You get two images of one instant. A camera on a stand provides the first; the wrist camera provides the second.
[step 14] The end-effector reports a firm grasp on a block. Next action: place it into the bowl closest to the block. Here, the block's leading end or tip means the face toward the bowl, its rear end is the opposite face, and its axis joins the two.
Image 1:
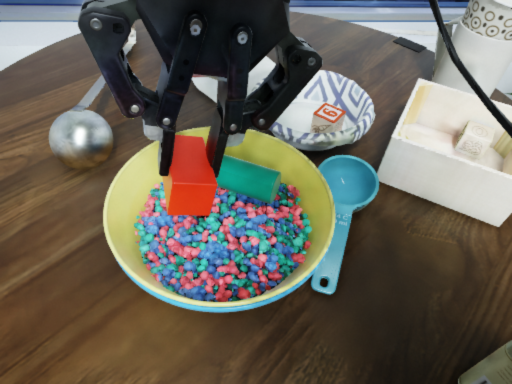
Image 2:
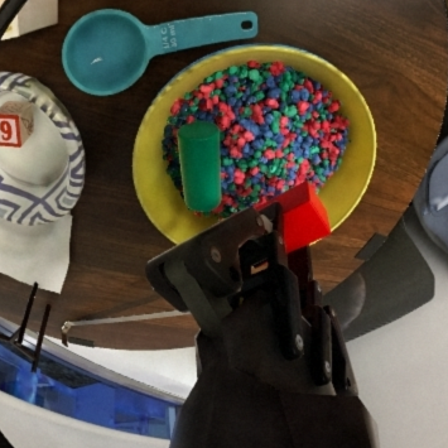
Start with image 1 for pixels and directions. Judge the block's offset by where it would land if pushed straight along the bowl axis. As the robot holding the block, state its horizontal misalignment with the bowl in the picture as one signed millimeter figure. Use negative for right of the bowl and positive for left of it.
+28.9 mm

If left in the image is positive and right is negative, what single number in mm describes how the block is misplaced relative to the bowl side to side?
+28.9 mm

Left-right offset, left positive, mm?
28.9 mm

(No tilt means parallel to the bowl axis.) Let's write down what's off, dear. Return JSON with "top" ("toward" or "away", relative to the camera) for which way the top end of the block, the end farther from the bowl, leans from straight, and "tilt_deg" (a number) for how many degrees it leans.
{"top": "away", "tilt_deg": 9}

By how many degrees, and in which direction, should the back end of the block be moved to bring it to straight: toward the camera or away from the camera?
9°, toward the camera

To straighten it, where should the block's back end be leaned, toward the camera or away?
It should be leaned toward the camera.

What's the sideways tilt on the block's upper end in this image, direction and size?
Right, 13°
